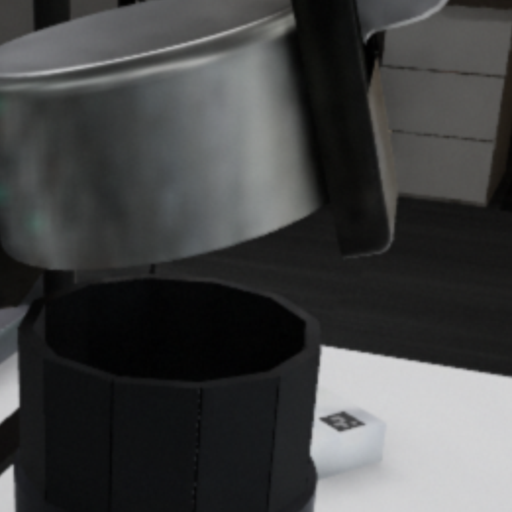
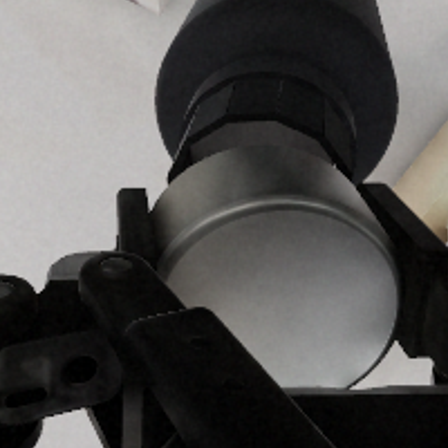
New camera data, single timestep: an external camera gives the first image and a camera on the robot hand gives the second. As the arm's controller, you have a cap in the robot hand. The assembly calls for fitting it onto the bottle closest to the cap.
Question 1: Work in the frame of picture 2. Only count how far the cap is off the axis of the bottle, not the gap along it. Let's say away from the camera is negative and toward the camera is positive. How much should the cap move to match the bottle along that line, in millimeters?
+3.7 mm
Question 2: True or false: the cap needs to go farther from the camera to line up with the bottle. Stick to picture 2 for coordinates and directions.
False
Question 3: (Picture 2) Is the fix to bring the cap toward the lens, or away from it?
Toward the lens, 3.7 mm.
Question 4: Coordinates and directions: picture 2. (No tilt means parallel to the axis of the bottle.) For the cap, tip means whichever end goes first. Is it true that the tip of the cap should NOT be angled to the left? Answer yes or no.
yes
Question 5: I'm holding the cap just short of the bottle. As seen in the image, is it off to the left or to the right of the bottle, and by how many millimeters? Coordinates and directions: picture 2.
To the right, 1.1 mm
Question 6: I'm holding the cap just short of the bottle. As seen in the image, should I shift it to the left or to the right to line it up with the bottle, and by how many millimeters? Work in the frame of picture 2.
To the left, 1.1 mm
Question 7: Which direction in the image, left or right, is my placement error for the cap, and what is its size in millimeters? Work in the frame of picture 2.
Right, 1.1 mm
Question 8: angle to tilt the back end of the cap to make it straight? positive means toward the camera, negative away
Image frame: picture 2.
-5°
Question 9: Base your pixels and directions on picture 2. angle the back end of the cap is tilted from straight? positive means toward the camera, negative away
+5°
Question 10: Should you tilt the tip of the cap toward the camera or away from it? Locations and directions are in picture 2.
toward
